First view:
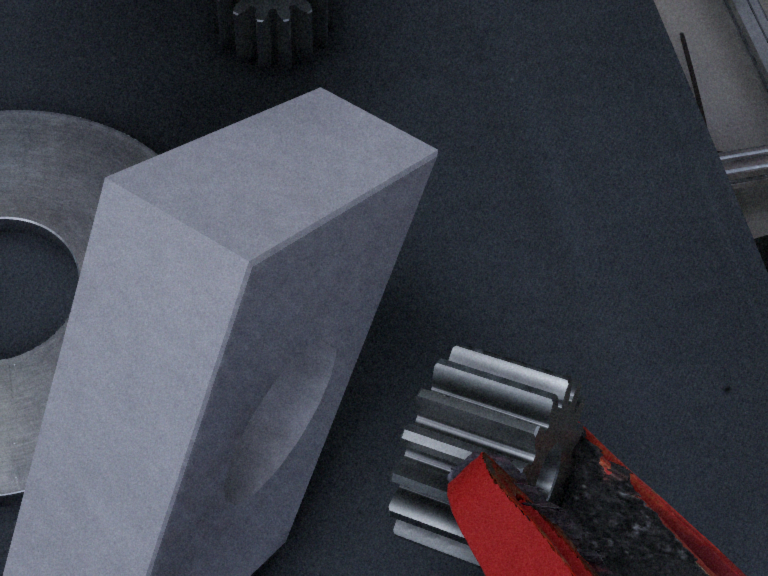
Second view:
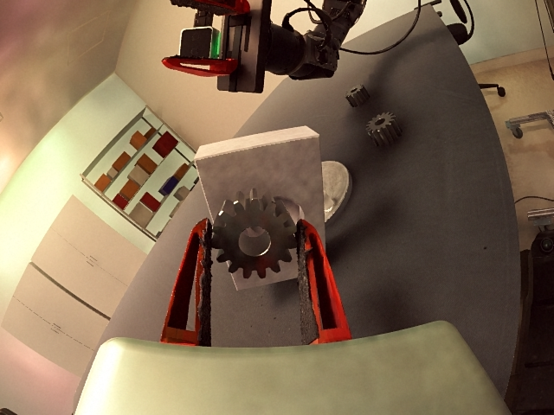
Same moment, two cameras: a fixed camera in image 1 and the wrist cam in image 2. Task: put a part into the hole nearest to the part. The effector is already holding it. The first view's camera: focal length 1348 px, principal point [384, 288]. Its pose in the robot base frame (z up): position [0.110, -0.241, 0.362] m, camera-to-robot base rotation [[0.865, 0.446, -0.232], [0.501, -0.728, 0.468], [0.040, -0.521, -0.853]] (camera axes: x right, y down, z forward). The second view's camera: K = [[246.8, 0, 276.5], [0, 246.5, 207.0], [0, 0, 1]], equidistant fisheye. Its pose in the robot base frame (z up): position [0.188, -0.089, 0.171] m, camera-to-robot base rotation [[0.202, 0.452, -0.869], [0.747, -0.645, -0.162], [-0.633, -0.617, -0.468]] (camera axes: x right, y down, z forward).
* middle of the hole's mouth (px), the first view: [282, 420]
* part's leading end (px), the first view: [434, 441]
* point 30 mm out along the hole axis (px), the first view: [390, 487]
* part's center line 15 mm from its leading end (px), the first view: [501, 464]
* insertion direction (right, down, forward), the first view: [-0.84, -0.48, 0.25]
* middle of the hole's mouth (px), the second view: [275, 223]
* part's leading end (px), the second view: [253, 224]
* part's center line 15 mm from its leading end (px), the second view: [254, 234]
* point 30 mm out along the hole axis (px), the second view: [282, 247]
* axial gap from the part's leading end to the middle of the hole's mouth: 38.2 mm
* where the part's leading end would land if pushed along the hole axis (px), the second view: [248, 195]
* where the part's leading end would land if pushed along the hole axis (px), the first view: [282, 350]
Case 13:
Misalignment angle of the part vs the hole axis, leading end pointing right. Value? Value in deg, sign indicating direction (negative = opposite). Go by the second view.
0
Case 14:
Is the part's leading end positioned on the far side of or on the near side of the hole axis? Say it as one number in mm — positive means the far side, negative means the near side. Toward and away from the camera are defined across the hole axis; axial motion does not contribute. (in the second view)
-28.2
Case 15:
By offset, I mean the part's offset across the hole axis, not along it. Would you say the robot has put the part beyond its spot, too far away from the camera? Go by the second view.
No
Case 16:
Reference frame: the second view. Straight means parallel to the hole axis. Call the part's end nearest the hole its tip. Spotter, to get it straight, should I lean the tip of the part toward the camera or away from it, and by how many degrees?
Toward the camera, 15°
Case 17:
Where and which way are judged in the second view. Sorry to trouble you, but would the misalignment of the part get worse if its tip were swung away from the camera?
Yes
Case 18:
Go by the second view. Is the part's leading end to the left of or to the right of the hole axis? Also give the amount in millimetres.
left, 14.4 mm
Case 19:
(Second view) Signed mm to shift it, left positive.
-14.4 mm
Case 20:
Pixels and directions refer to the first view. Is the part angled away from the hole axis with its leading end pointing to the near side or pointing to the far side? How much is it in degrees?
far side, 9°
